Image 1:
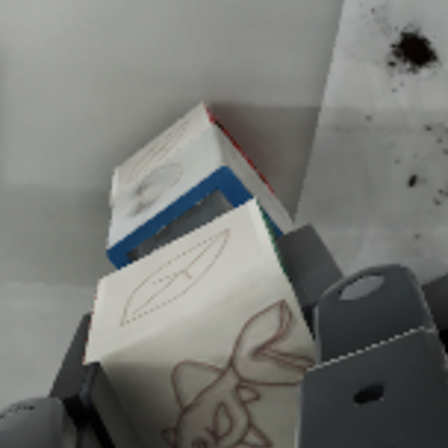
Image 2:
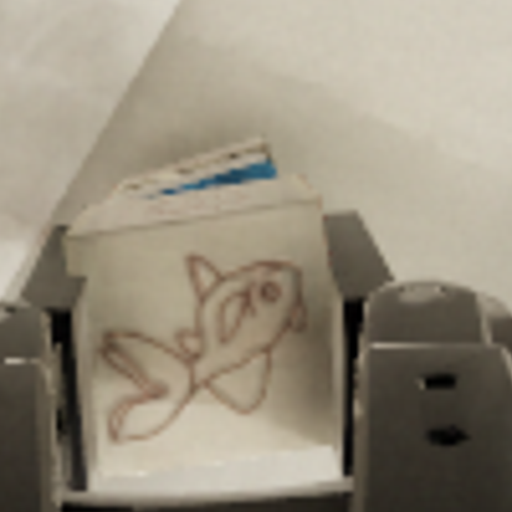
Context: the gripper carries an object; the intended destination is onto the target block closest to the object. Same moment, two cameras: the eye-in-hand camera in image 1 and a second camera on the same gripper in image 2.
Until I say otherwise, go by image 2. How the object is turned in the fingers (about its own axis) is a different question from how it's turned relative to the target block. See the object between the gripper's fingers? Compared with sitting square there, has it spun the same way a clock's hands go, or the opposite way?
It has spun the opposite way to a clock's hands, by 6°.

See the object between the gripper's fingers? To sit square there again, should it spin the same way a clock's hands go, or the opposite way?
It should spin the same way as a clock's hands, by 6°.

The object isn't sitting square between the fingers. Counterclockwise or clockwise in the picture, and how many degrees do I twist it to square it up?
Clockwise, 6°

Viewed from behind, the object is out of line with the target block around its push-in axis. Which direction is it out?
Clockwise

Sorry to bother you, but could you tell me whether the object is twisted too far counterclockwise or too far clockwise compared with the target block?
Clockwise

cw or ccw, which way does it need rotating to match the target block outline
ccw
